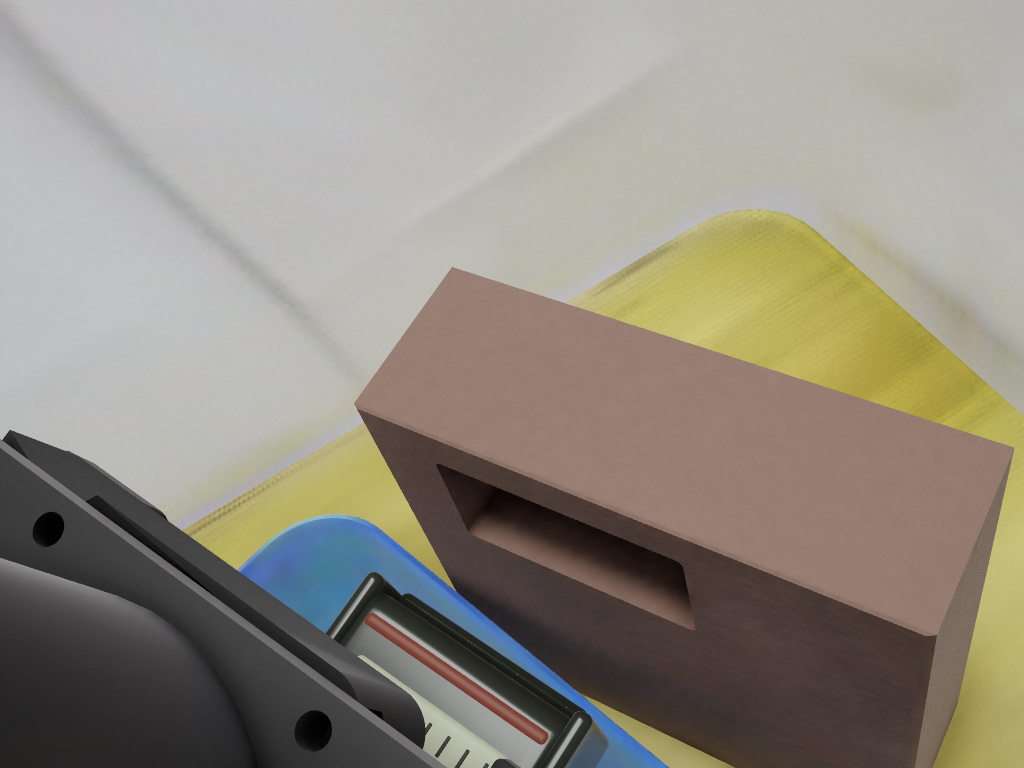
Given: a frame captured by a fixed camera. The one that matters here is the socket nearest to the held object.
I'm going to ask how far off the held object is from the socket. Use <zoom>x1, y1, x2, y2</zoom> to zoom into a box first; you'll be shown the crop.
<zoom>360, 288, 840, 768</zoom>
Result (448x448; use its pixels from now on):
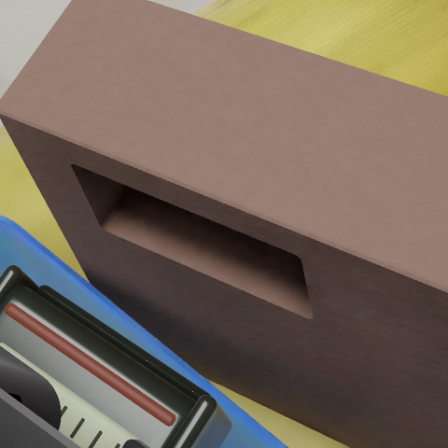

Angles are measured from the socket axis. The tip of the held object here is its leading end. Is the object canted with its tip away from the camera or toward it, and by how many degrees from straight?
Tip toward the camera, 10°

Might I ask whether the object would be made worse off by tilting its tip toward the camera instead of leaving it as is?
Yes

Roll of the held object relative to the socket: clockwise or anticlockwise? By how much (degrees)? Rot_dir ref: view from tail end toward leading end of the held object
6° clockwise

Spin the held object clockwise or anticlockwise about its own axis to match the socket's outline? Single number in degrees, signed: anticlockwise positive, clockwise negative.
+6

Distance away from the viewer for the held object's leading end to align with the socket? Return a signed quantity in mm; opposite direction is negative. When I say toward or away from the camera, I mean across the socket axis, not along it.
-1.9

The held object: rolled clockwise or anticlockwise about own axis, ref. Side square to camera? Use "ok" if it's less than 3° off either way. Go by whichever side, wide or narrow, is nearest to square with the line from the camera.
Anticlockwise

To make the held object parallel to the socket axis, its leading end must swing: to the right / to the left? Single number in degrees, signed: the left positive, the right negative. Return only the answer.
+3

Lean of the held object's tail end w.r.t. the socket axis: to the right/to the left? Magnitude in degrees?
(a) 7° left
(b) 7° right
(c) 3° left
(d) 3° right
c
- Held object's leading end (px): (126, 338)
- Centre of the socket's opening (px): (191, 241)
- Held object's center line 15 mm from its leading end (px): (82, 404)
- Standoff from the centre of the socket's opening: 23.4 mm
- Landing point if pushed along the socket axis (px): (183, 240)
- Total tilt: 11°
